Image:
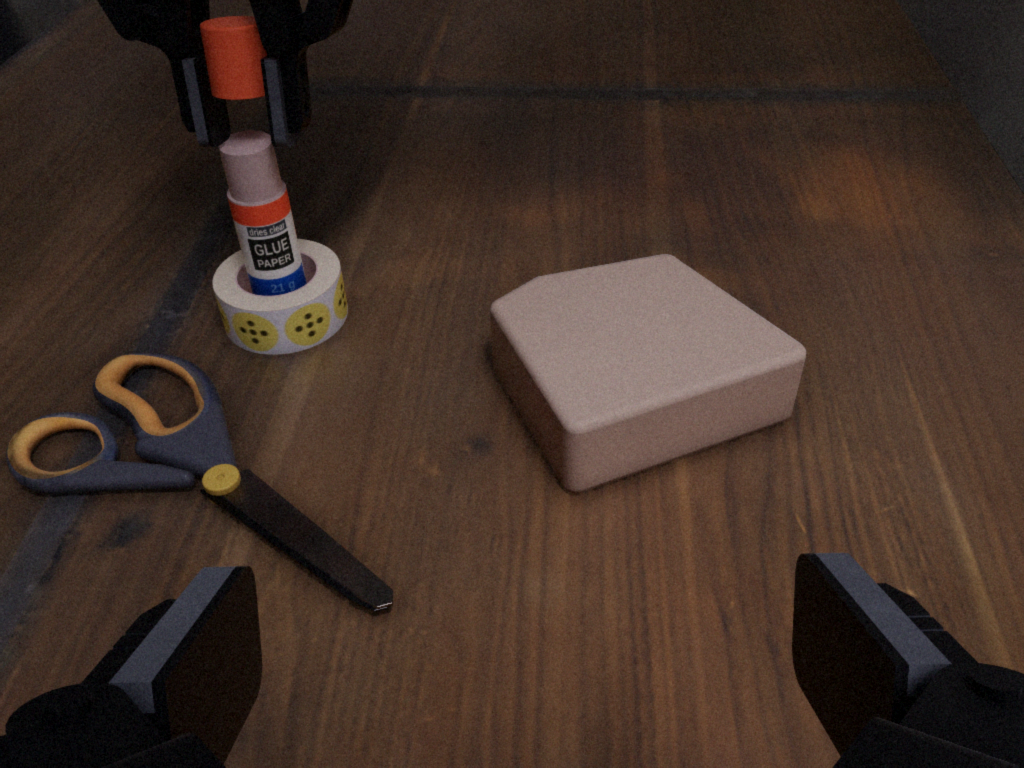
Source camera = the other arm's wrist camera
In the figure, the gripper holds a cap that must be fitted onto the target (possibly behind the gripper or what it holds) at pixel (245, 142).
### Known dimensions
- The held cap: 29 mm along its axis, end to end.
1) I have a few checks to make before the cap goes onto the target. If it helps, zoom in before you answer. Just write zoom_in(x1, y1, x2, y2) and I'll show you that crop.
zoom_in(160, 0, 400, 240)
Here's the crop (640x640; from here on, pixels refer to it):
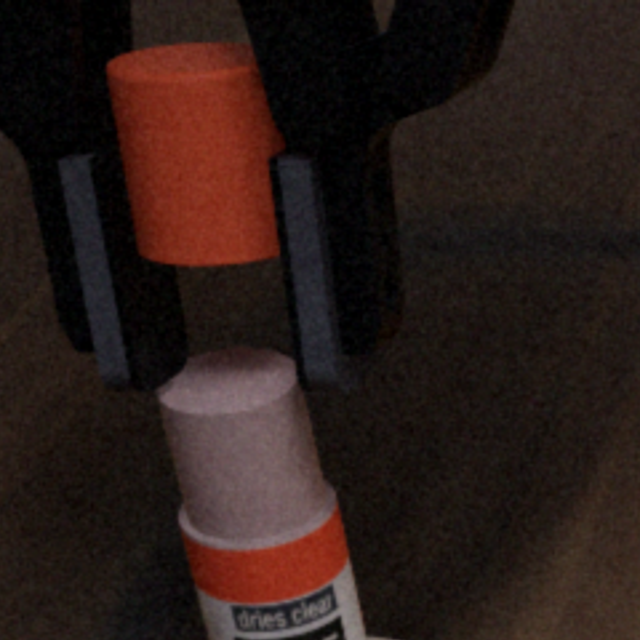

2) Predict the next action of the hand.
Swing the cap's top 3.4° left and 8.9° toward the camera, pivoting on its bottom. Shift the cap 5 mm left. Then push it straight on.

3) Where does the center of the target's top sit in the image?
(227, 379)

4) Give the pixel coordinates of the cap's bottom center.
(224, 244)

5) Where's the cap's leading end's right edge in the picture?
(309, 236)

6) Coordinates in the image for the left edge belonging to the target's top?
(154, 391)

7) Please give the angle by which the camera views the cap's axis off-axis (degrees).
76.5°

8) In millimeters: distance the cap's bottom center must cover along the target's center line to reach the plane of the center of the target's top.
23 mm

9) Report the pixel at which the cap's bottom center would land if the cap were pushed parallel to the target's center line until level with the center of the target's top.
(254, 374)
